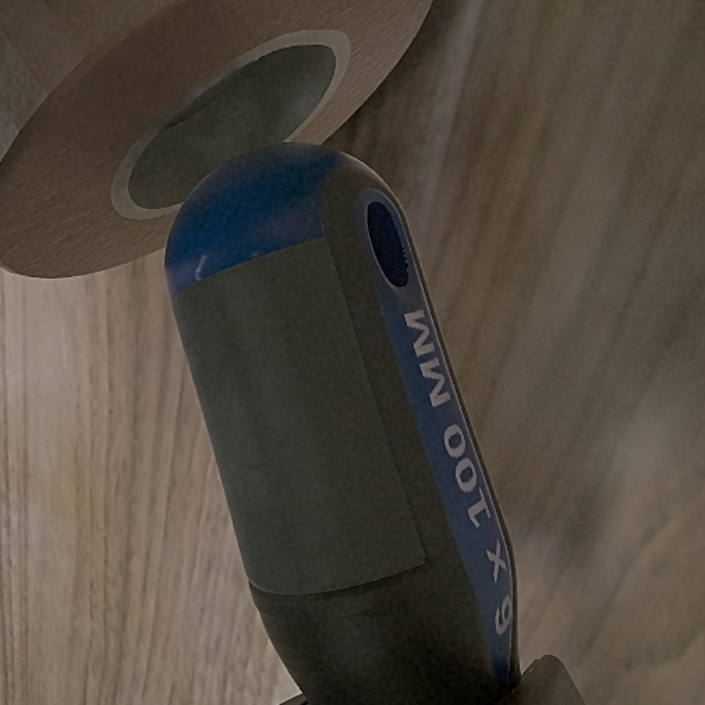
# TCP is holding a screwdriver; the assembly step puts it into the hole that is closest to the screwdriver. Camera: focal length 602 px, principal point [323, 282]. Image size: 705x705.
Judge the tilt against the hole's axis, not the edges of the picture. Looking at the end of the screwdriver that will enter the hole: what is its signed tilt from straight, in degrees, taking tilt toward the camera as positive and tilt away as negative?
-4°
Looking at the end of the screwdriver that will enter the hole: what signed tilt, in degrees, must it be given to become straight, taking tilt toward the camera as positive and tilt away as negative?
4°
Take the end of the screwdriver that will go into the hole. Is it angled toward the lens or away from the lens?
Away from the lens
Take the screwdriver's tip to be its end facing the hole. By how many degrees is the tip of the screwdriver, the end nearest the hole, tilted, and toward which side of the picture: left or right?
18° to the right
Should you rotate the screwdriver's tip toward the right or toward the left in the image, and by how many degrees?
Toward the left, 18°
